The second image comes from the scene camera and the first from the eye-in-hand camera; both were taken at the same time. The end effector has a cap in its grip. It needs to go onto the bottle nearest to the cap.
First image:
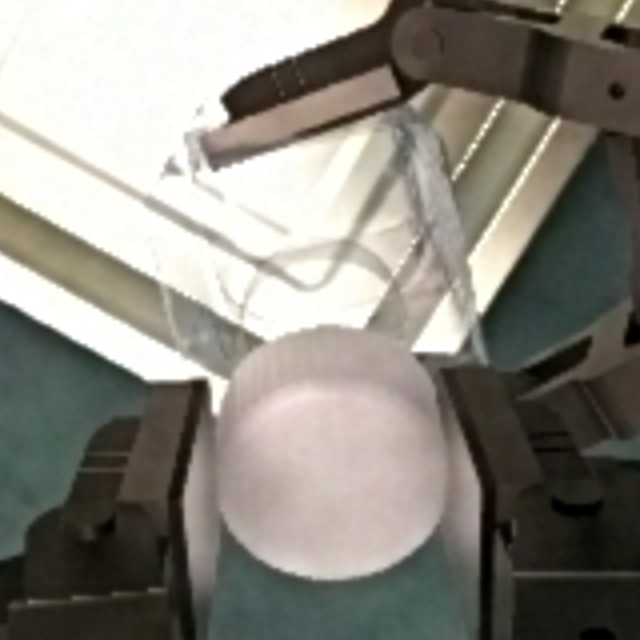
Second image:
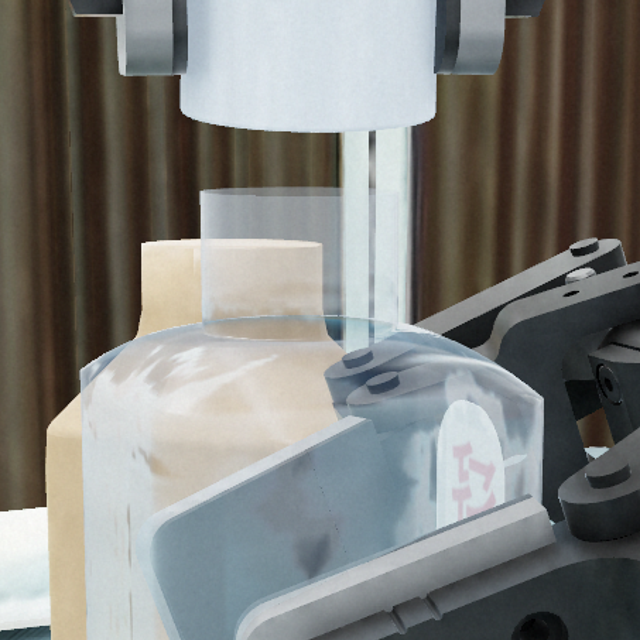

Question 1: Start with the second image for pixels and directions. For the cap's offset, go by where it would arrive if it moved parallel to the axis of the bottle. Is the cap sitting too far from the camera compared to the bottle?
No
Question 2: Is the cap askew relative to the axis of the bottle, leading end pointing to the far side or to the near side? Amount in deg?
Far side, 9 degrees
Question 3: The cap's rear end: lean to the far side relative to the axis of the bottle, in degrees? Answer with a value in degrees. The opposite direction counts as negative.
-9
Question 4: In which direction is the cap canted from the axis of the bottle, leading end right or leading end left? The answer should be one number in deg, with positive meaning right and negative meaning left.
-1
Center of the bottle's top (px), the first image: (321, 310)
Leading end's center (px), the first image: (329, 424)
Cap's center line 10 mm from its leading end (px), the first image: (332, 463)
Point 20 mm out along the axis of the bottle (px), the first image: (325, 351)
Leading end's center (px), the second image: (308, 113)
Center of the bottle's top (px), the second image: (299, 326)
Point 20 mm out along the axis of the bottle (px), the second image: (298, 161)
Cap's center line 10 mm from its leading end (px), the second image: (309, 24)
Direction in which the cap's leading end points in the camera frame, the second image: [-0.02, 0.95, 0.31]
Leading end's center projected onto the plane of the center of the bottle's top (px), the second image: (309, 334)
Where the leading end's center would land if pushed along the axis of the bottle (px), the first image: (323, 363)
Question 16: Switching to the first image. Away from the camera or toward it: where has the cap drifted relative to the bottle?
Away from it
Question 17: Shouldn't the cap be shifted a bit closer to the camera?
Yes
